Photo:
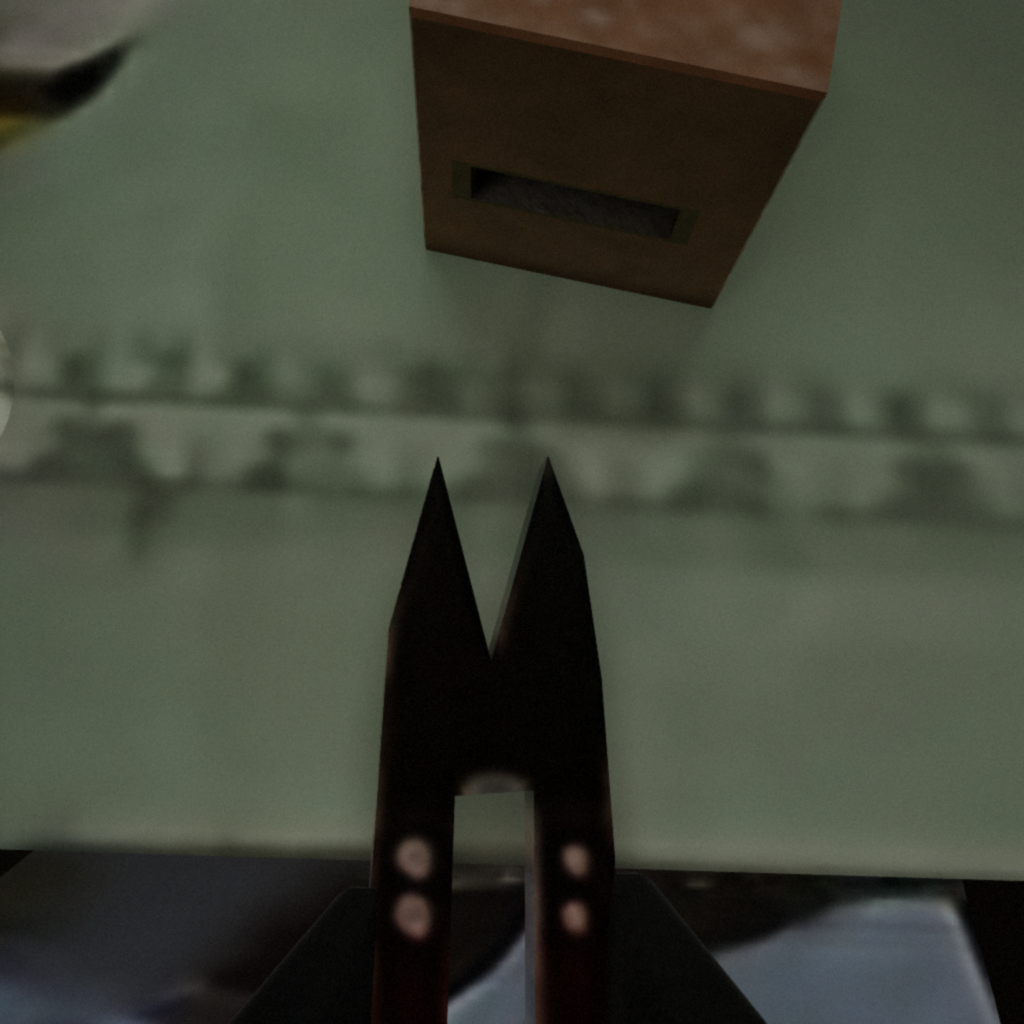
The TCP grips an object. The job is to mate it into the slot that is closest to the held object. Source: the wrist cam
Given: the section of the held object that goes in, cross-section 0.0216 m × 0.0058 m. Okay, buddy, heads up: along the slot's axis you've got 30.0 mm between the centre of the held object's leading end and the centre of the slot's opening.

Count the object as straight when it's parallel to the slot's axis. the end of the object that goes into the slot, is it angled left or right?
left
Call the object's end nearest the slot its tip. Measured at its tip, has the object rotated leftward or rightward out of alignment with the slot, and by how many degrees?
Leftward, 11°
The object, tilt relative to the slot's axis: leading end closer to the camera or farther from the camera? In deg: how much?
closer, 1°
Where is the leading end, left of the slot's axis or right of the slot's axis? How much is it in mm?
left, 2.8 mm
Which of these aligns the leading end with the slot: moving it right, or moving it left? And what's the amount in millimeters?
right, 2.8 mm
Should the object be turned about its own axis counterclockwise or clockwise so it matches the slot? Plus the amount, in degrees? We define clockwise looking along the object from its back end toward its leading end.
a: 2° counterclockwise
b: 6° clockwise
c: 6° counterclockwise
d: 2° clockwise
c
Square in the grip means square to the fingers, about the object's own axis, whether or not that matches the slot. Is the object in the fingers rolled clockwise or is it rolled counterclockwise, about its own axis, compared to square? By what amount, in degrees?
clockwise, 8°
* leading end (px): [491, 460]
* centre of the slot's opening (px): [572, 203]
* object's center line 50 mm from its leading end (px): [486, 979]
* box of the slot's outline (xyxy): [470, 166, 680, 239]
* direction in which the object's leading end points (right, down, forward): [0.00, -0.98, 0.20]
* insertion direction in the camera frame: [0.20, -0.95, 0.23]
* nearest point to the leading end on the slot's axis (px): [517, 465]
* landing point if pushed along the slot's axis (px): [547, 199]
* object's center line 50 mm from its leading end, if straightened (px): [380, 971]
